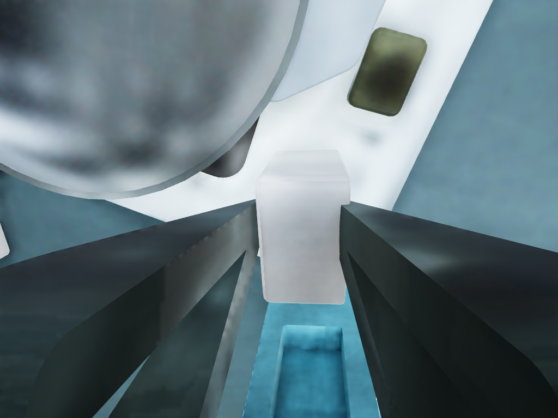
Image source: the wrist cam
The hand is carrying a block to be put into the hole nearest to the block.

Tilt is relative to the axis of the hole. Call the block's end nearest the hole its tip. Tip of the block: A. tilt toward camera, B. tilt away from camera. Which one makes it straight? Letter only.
A

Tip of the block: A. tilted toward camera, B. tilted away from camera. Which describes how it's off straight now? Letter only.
B

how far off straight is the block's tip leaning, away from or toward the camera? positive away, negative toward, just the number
+4.0°

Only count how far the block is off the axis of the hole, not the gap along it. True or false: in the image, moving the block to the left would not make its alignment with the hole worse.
False

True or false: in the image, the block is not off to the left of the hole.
False

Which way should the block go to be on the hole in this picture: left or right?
right
